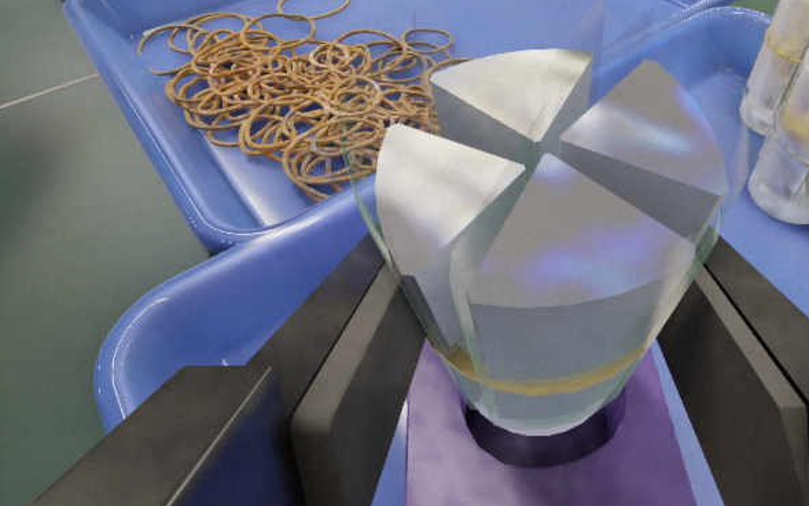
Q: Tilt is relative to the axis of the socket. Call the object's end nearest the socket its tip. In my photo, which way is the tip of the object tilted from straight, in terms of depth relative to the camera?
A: Away from the camera
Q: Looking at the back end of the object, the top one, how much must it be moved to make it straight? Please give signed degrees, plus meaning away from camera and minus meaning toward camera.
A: +5°
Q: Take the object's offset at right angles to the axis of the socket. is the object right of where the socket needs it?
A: no
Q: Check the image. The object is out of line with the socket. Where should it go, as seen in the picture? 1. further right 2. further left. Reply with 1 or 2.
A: 1
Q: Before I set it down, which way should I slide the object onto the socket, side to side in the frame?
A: Right
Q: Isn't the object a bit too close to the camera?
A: No
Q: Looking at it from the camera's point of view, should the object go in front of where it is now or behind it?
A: front
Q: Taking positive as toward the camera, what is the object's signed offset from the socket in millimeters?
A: -1.7 mm
